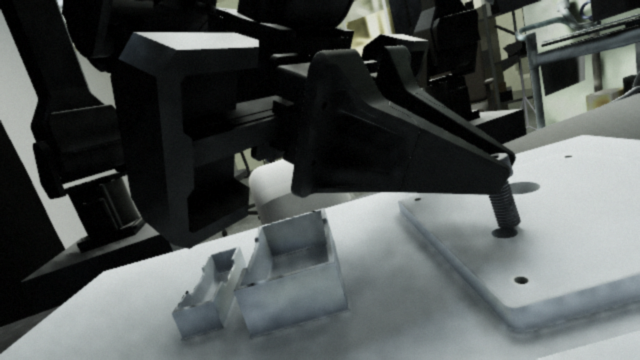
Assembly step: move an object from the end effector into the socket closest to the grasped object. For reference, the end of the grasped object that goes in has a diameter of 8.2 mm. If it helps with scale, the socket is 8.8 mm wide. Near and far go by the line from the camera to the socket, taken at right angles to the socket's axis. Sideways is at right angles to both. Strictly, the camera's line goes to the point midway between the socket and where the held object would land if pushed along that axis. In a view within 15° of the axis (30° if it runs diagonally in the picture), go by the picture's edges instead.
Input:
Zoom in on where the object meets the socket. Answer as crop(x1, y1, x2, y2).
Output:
crop(460, 150, 560, 250)
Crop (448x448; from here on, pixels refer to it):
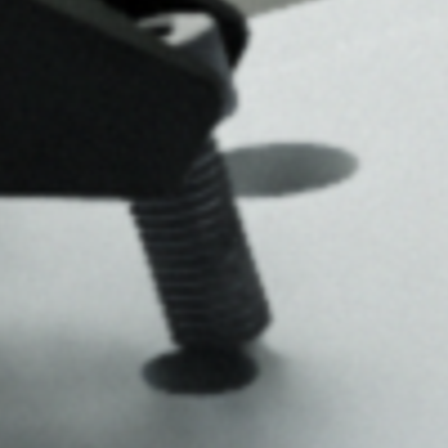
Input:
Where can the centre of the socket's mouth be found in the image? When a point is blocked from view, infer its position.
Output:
[198, 370]
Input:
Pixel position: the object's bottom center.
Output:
[221, 331]
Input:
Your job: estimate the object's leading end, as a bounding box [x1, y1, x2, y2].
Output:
[170, 310, 274, 352]
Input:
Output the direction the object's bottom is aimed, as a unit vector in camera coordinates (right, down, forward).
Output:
[0.36, 0.92, 0.13]
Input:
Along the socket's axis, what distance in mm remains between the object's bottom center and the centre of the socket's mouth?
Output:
1.9 mm
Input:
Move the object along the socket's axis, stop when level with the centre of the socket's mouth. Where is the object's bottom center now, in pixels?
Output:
[224, 349]
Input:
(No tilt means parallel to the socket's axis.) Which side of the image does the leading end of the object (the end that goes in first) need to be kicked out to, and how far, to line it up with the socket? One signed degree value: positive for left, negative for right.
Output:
7°
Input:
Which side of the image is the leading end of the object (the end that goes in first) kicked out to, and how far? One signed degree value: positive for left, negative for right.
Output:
-7°
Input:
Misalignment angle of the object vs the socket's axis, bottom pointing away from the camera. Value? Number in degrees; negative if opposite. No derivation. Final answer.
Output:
-2
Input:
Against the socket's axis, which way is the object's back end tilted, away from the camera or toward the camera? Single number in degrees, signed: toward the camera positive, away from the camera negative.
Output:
-2
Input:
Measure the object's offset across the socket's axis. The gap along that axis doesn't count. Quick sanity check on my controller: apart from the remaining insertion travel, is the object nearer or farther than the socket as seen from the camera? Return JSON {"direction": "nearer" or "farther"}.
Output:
{"direction": "farther"}
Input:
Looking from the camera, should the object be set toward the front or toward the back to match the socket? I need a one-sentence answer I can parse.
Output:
It should be set toward the front.
